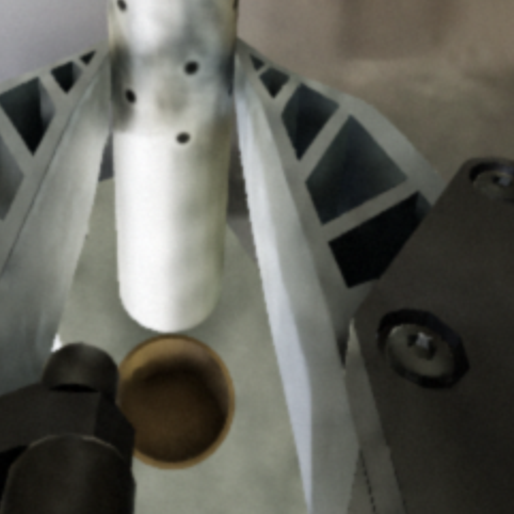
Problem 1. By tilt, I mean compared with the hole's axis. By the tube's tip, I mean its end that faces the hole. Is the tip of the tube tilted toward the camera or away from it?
toward

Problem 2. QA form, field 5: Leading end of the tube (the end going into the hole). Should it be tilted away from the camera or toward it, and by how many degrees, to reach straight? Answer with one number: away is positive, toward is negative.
2°

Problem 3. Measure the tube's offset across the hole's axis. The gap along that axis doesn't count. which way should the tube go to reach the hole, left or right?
right

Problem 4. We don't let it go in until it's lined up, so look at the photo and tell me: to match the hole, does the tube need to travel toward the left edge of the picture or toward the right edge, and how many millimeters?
Toward the right edge, 1.3 mm

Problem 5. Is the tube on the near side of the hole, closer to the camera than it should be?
No
